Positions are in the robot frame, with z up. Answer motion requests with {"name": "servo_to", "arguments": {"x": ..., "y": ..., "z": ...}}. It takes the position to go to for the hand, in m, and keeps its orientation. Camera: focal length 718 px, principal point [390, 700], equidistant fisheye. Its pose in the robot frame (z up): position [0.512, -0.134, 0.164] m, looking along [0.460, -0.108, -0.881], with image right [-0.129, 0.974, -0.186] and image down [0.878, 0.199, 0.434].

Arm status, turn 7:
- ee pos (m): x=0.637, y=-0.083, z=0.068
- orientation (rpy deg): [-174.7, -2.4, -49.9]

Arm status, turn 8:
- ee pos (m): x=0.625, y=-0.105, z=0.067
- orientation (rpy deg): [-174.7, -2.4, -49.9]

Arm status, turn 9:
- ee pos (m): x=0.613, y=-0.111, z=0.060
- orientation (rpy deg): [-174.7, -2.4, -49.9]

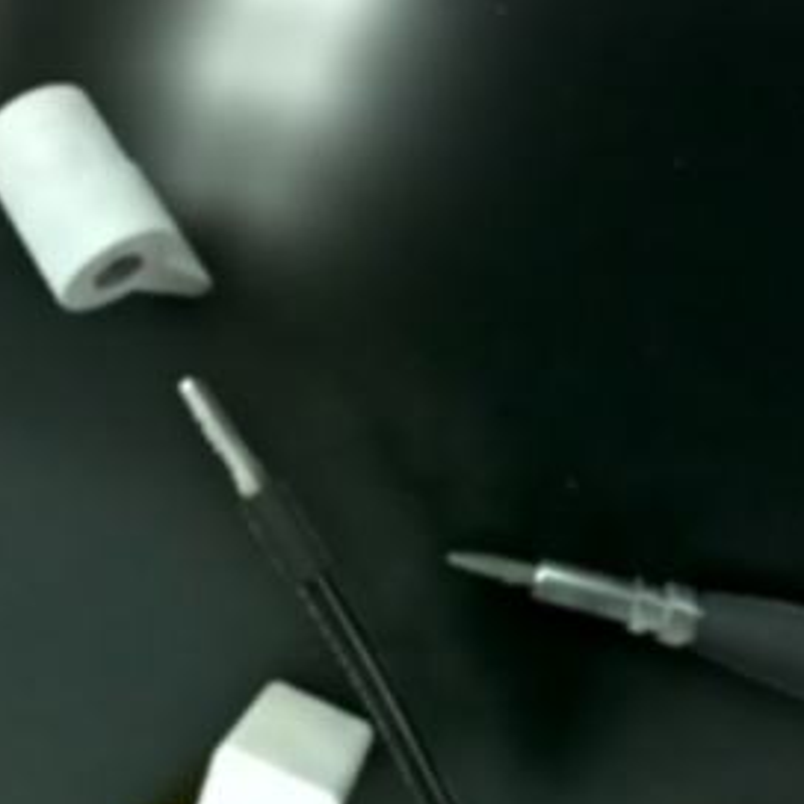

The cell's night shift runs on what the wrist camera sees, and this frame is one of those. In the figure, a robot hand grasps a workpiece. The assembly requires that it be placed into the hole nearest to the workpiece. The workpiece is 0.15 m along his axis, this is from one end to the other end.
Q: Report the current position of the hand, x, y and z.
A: x=0.613, y=-0.111, z=0.060
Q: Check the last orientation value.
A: [-174.7, -2.4, -49.9]
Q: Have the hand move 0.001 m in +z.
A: {"name": "servo_to", "arguments": {"x": 0.613, "y": -0.111, "z": 0.061}}
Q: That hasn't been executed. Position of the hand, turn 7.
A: x=0.637, y=-0.083, z=0.068
